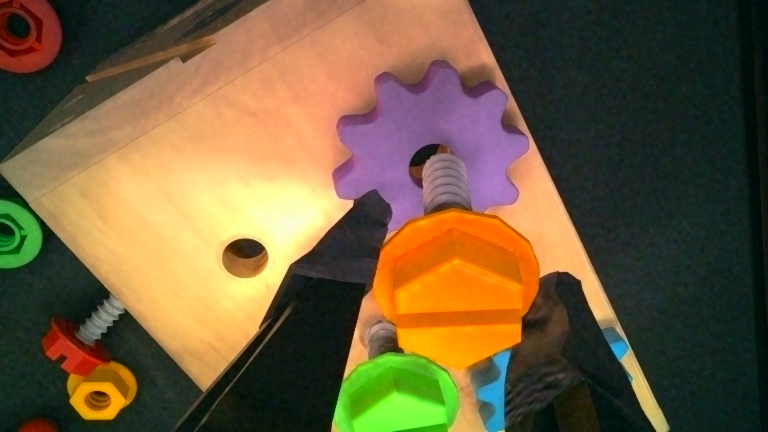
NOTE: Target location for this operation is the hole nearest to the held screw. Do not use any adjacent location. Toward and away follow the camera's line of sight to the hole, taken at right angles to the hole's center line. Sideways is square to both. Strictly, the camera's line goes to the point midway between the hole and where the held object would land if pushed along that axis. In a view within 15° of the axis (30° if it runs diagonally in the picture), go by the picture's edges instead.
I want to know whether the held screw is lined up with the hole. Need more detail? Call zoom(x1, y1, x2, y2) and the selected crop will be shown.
zoom(380, 100, 550, 270)
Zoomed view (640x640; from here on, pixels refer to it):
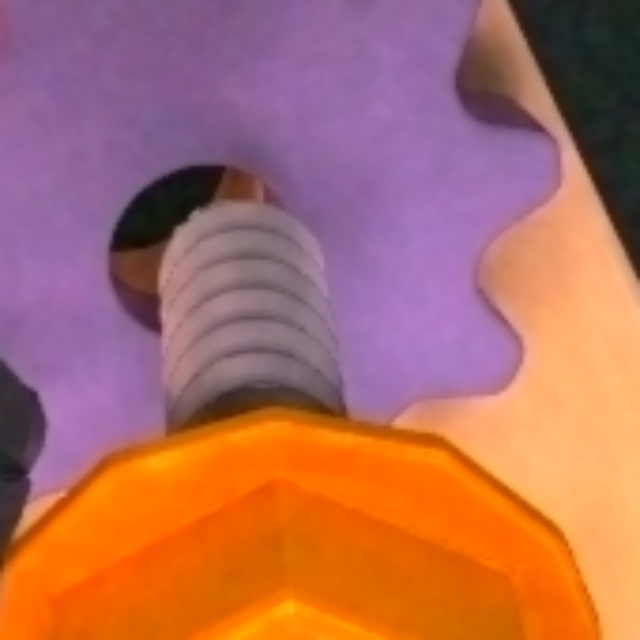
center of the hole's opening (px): (201, 254)
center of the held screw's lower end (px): (241, 265)
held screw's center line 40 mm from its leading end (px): (275, 604)
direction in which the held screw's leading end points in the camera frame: [0.03, -0.54, 0.84]
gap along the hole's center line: 4.4 mm
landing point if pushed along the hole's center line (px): (227, 241)
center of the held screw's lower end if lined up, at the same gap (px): (215, 277)
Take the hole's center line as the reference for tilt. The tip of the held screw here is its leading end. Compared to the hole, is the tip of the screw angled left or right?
Right.
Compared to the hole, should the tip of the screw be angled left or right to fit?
Left.
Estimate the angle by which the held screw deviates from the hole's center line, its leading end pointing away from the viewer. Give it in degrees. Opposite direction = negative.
0
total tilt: 12°
